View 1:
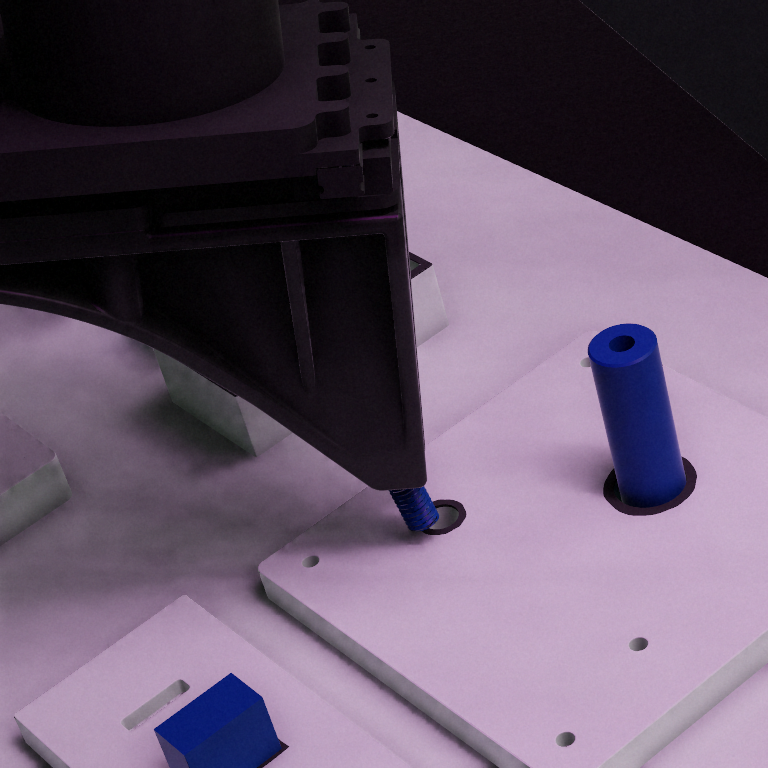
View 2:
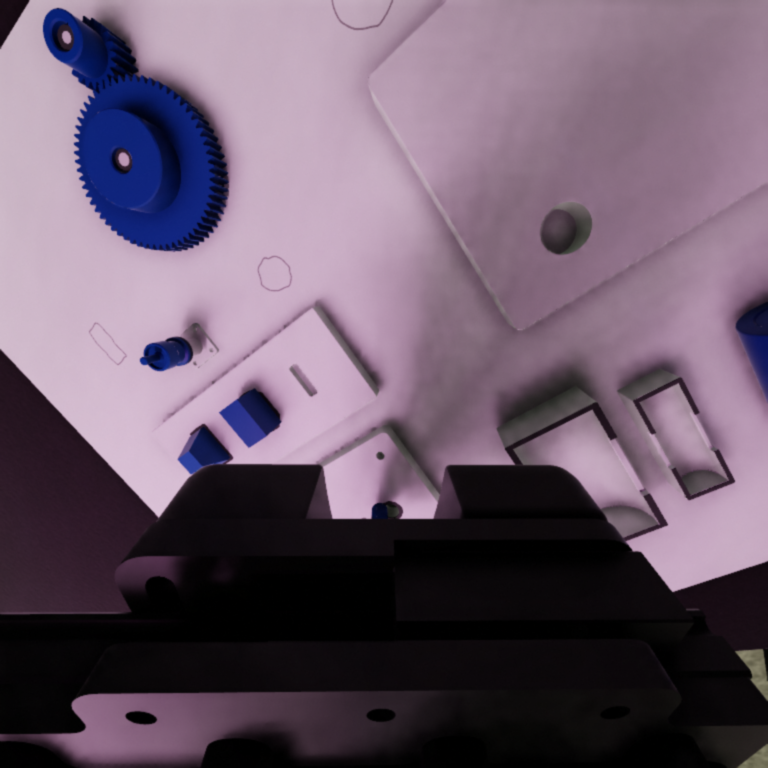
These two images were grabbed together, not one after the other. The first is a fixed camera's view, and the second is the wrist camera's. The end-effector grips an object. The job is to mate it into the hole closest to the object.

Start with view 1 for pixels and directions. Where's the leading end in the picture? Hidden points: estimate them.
(424, 522)

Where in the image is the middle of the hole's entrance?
(440, 516)

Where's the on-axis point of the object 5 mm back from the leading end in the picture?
(415, 505)

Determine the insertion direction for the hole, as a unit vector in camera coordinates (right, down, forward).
[0.23, 0.77, 0.59]

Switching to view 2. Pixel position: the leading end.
(379, 509)

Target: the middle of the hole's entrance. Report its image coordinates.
(390, 511)

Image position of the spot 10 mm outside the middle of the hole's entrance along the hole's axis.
(388, 524)

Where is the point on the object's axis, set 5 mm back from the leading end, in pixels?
(379, 514)

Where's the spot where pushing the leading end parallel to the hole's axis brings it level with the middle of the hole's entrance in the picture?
(380, 504)

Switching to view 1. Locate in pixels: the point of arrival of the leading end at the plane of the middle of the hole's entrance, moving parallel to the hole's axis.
(427, 534)

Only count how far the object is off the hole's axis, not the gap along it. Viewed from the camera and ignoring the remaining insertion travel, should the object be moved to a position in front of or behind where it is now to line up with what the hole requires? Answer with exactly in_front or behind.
behind

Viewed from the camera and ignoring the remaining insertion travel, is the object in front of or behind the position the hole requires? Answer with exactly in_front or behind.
in_front

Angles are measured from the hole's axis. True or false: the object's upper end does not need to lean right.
false

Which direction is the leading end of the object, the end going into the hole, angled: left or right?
right

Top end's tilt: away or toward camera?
away

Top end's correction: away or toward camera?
toward
